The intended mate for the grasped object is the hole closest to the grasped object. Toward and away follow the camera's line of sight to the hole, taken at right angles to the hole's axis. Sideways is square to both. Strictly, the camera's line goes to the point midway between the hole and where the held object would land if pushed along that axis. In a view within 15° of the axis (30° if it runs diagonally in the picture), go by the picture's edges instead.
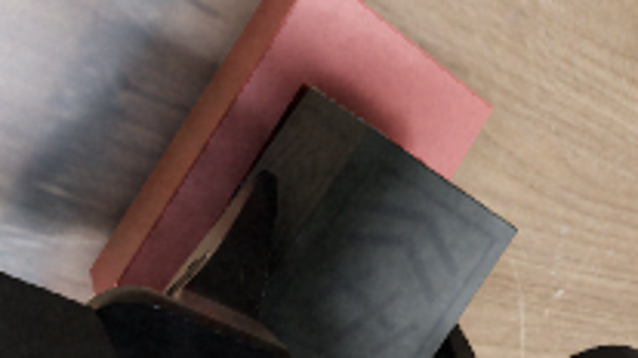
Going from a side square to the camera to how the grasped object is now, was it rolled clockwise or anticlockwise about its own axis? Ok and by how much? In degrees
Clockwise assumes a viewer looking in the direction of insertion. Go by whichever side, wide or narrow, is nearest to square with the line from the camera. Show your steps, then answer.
Across its leading end, its midline runs from (274, 276) to (375, 130)
Square to the camera, that would run from (253, 260) to (392, 147)
So it's rolled about 18° anticlockwise
Answer: Anticlockwise, 18 degrees
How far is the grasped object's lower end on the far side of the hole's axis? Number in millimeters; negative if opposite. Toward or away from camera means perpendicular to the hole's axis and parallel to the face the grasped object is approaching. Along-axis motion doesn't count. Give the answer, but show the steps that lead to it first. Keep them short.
Leading end at (325, 202), hole at (320, 203)
Gap along the axis ≈ 7.7 mm
Pushed straight in, it lands at (315, 194)
Its miss has a component of 9.8 px nearer to the camera
Scale that way ≈ 2.56 px/mm
Offset = 9.8 / 2.56 = 3.8 mm
Answer: -3.8
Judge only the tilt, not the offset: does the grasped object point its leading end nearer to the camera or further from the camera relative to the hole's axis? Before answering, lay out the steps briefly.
Leading end at (325, 202)
50 mm back along its center line: (383, 275)
If it were straight, that would be at (407, 276)
The difference has a component of 17.9 px nearer to the camera
At about 3.04 px/mm, that's 17.9 / 3.04 = 5.9 mm
Its back end leans asin(5.9 / 50) = 7° that way, so its leading end points further from the camera
Answer: Further
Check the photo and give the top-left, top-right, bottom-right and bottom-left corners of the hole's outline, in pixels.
(303, 82), (425, 161), (336, 307), (195, 253)
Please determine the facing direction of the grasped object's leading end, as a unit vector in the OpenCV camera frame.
[-0.39, -0.23, 0.89]
